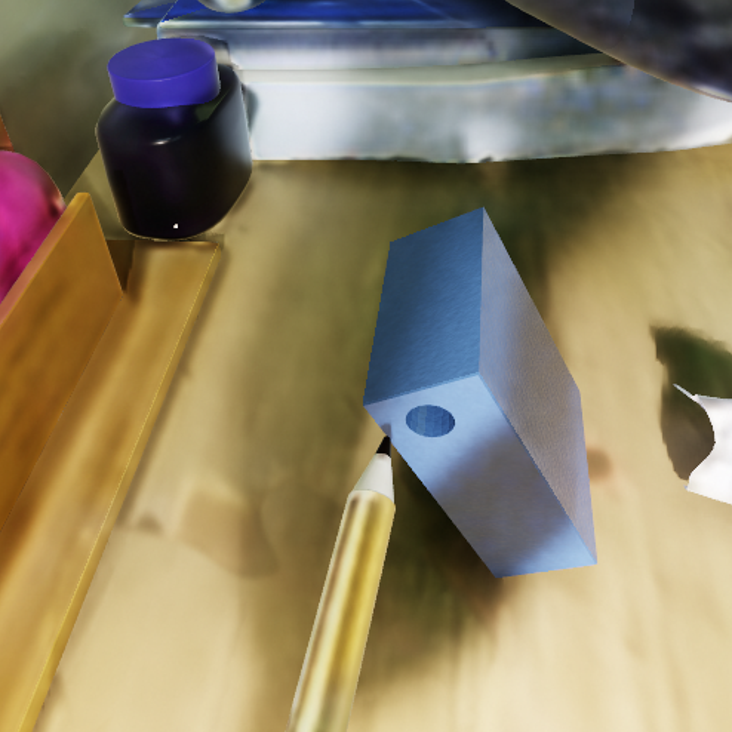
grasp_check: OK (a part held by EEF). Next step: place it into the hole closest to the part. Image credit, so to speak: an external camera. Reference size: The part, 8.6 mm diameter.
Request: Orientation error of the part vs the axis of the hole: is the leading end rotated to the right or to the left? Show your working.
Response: Leading end at x=387, y=436
30 mm back along its center line: x=351, y=586
If it were straight, that would be at x=367, y=582
The difference has a component of 16.7 px to the left
At about 6.25 px/mm, that's 16.7 / 6.25 = 2.7 mm
Its rear end leans asin(2.7 / 30) = 5° that way, so its leading end points to the right
Answer: Right
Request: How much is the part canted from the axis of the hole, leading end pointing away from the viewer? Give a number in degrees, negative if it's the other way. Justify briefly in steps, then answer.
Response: Leading end at x=387, y=436
30 mm back along its center line: x=351, y=586
If it were straight, that would be at x=367, y=582
The difference has a component of 7.9 px away from the viewer
At about 3.1 px/mm, that's 7.9 / 3.1 = 2.5 mm
Its rear end leans asin(2.5 / 30) = 5° that way, so its leading end points toward the viewer
Answer: -5
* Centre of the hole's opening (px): x=430, y=421
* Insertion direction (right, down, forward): [0.17, -0.68, 0.71]
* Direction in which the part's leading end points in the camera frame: [0.25, -0.73, 0.64]
